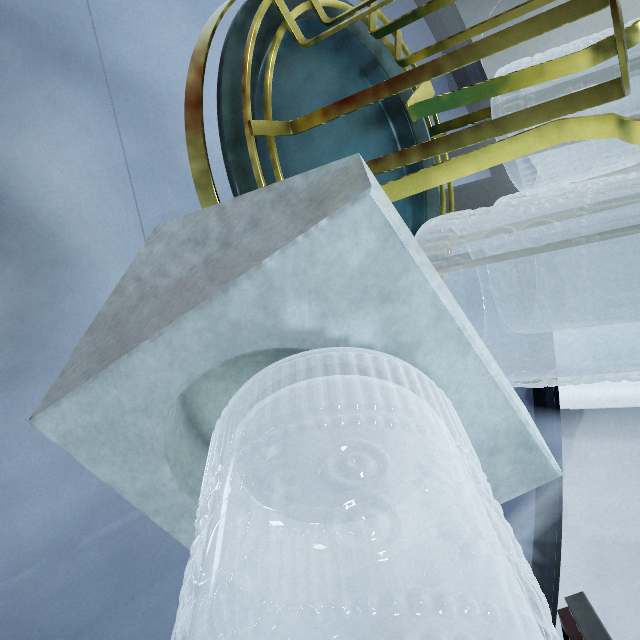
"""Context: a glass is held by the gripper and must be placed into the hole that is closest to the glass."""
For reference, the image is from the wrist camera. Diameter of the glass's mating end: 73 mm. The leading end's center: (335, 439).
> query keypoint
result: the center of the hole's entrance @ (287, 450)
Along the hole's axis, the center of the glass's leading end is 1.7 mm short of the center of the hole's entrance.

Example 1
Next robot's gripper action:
Move the glass 14.3 mm left and 5.5 mm away from the camera. Then push it straight in.

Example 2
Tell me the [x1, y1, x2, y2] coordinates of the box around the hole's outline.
[163, 348, 408, 533]

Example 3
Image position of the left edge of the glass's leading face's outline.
(219, 444)

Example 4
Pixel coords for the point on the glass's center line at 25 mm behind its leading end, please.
(343, 508)

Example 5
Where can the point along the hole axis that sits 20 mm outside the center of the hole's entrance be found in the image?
(285, 502)

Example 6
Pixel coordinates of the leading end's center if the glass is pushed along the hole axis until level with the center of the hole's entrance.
(334, 435)
